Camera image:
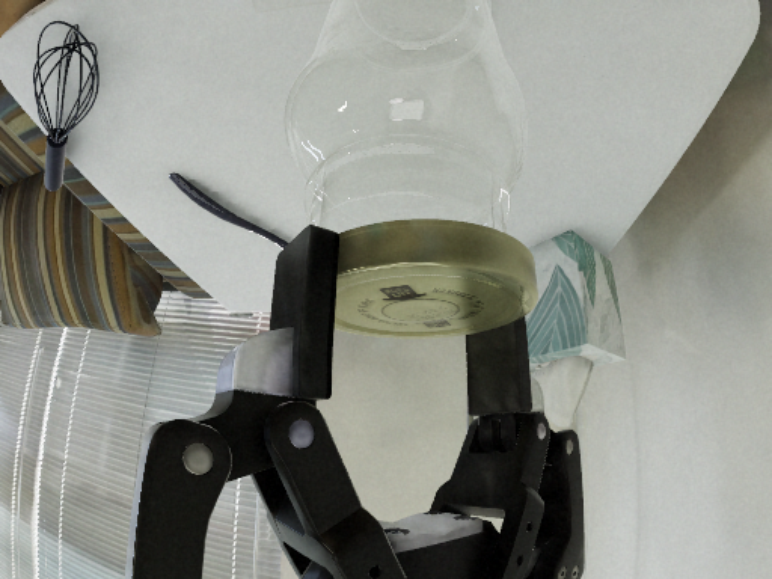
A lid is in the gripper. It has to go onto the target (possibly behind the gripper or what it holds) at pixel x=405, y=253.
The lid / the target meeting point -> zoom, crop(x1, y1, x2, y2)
crop(180, 30, 610, 460)
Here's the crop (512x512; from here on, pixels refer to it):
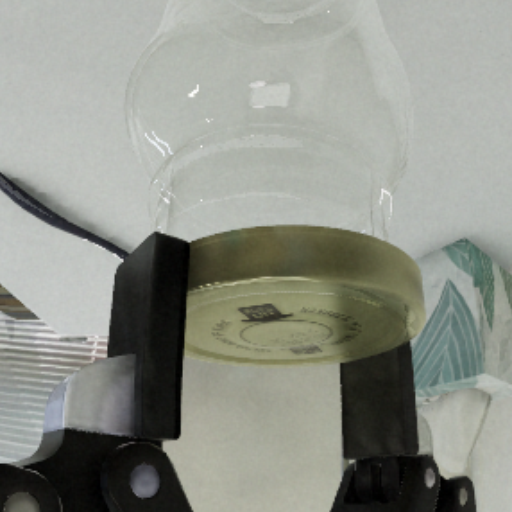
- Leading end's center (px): [283, 293]
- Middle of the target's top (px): [268, 265]
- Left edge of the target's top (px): [151, 263]
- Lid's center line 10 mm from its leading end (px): [284, 333]
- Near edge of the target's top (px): [267, 191]
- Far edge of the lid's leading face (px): [280, 334]
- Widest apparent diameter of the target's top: 236 px
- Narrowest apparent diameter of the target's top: 118 px
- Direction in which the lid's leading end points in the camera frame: [0.01, -0.94, 0.34]
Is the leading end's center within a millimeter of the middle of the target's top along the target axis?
No
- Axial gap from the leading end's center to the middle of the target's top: 7.5 mm
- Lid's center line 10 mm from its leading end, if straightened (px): [282, 332]
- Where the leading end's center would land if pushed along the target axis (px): [284, 266]
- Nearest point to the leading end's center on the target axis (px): [267, 293]
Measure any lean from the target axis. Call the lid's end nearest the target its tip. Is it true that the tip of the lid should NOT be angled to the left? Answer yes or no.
yes
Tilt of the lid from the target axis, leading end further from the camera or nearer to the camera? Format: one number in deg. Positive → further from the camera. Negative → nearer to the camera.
-3
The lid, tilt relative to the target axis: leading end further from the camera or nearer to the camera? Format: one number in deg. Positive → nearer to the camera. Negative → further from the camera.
3
